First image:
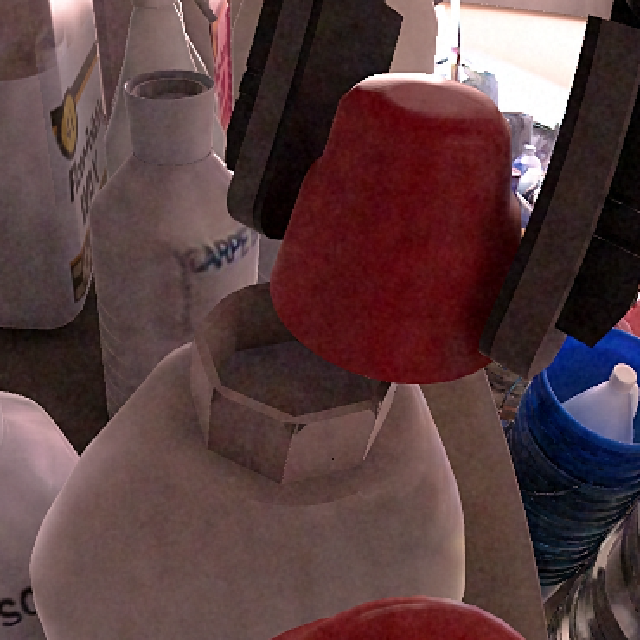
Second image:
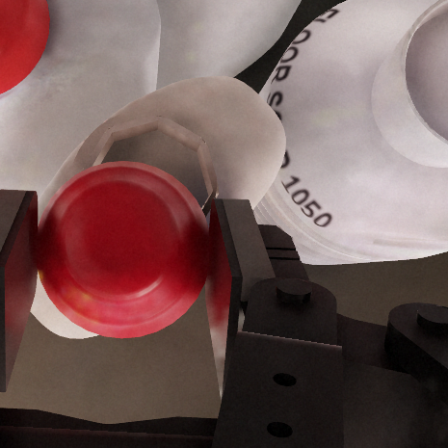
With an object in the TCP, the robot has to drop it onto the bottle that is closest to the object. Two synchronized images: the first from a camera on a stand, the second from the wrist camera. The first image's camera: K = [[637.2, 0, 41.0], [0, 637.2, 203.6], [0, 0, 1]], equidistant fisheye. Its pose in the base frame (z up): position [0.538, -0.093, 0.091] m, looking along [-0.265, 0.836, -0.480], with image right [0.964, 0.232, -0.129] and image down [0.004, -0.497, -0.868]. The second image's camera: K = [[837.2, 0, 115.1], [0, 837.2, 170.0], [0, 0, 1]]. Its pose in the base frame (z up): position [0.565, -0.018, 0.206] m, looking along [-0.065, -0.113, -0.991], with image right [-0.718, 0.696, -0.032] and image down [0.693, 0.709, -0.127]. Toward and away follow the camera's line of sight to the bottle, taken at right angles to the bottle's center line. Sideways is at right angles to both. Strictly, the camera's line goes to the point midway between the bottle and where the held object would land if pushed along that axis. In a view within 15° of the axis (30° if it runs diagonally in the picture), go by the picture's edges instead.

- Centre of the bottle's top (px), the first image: [300, 342]
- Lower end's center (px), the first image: [393, 295]
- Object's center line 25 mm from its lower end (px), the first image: [424, 122]
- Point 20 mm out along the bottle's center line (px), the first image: [317, 206]
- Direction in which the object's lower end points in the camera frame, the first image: [0.13, 0.86, 0.49]
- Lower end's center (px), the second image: [122, 248]
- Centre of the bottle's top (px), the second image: [149, 182]
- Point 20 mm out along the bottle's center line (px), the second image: [150, 169]
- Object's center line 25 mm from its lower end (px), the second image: [118, 241]
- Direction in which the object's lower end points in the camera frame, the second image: [0.04, 0.14, 0.99]
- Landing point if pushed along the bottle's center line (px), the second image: [123, 249]
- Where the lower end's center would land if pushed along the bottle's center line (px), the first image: [389, 312]
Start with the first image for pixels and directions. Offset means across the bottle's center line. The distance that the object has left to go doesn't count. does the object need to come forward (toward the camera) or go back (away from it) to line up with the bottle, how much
forward, 9.4 mm
